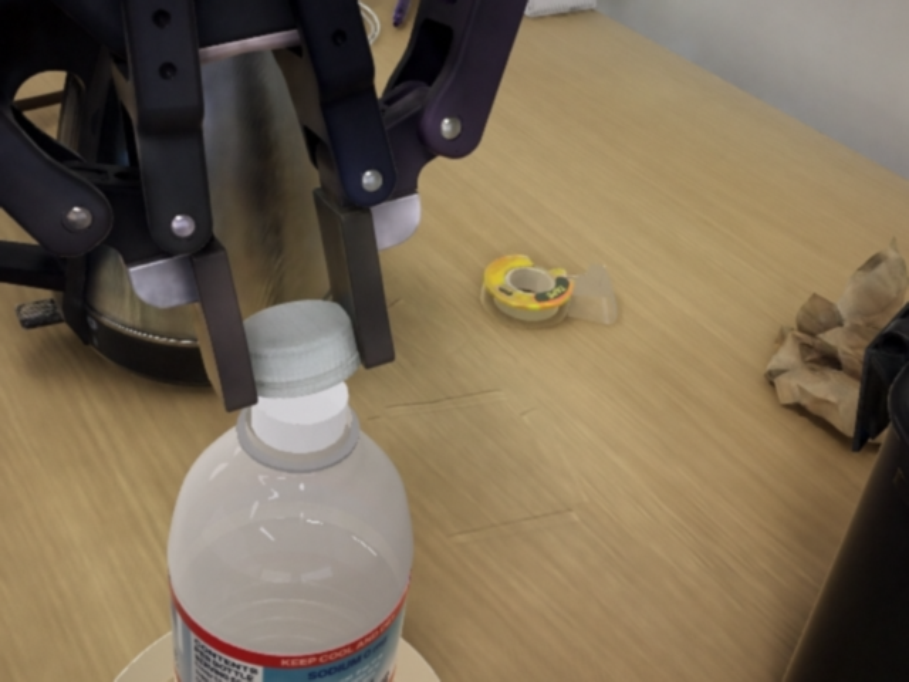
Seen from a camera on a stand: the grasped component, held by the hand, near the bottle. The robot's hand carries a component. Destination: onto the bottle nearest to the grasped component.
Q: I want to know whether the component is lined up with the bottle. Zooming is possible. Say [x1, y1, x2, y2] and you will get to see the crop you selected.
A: [190, 310, 370, 490]
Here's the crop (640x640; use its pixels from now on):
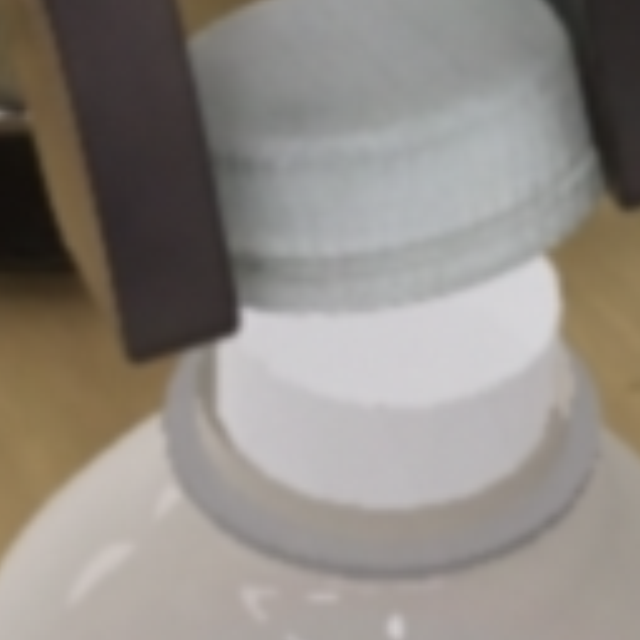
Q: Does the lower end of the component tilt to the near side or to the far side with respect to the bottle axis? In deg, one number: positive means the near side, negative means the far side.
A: 13
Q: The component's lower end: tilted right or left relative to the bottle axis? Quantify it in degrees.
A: 14 deg right
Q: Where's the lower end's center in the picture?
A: (393, 208)
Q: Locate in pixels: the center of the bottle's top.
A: (390, 291)
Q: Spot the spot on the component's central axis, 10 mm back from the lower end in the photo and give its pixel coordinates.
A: (362, 68)
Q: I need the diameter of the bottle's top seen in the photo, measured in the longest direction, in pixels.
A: 342
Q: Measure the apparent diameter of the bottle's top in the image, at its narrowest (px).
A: 221
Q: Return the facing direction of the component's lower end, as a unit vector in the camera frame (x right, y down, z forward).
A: [0.13, 0.89, 0.43]
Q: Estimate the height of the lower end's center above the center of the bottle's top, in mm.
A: 7
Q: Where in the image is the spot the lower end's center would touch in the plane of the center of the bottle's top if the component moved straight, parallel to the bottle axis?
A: (389, 290)
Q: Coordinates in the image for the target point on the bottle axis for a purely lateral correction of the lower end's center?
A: (395, 209)
